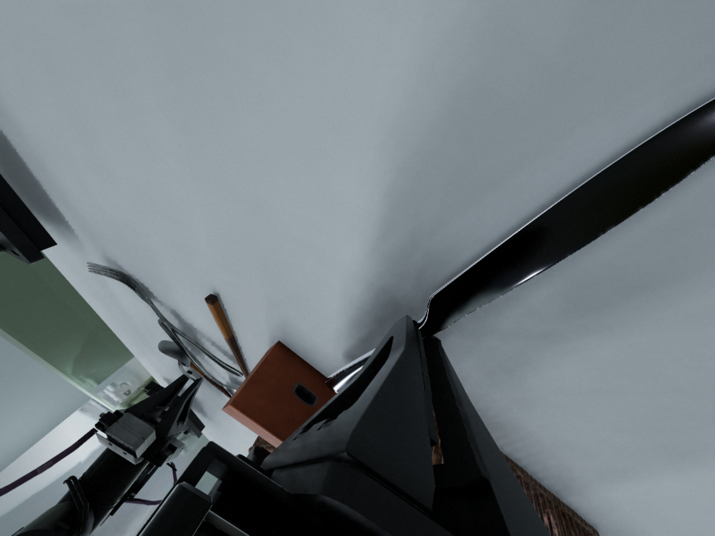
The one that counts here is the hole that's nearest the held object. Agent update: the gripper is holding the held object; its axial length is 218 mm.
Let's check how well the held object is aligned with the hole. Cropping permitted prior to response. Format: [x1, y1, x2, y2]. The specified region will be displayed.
[290, 350, 390, 450]
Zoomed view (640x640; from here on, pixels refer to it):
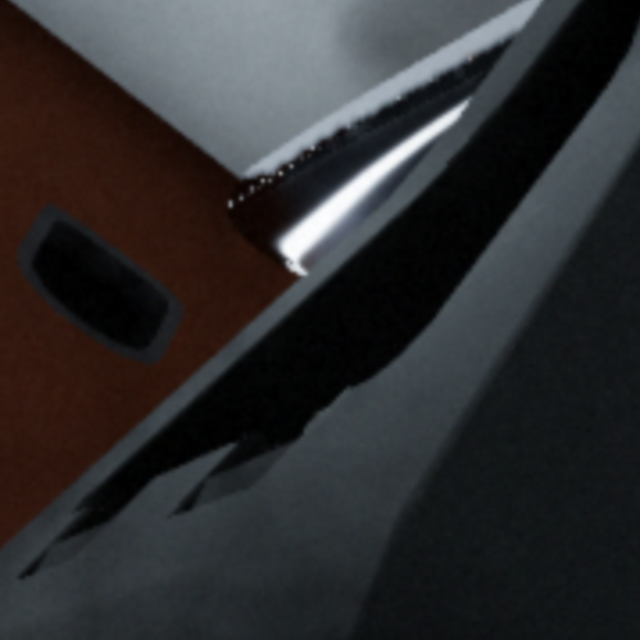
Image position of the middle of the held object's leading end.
[266, 244]
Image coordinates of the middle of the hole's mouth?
[99, 288]
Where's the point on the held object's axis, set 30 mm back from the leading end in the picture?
[391, 162]
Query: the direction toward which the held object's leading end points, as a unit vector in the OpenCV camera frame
[-0.51, 0.60, 0.62]
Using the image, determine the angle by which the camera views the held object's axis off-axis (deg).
30.1 degrees
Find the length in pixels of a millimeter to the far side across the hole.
7.2
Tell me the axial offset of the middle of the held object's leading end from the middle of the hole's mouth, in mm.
36.4 mm
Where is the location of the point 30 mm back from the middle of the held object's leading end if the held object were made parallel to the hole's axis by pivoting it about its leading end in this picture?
[405, 195]
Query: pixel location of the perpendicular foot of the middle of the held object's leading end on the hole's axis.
[228, 241]
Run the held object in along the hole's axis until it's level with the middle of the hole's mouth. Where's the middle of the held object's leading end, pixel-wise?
[134, 290]
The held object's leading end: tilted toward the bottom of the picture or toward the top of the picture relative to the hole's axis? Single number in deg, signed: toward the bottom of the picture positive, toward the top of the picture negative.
+6.7
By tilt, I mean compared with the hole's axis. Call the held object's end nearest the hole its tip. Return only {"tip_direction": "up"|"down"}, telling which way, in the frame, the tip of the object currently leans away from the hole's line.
{"tip_direction": "down"}
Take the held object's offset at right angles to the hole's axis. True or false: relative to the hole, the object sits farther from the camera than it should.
True
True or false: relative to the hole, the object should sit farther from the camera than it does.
False
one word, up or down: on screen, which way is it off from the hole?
down
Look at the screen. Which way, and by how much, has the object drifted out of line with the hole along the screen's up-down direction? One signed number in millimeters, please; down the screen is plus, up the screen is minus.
+1.7 mm
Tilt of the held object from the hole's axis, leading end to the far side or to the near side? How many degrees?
far side, 0.9 degrees
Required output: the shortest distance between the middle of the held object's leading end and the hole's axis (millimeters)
5.1 mm
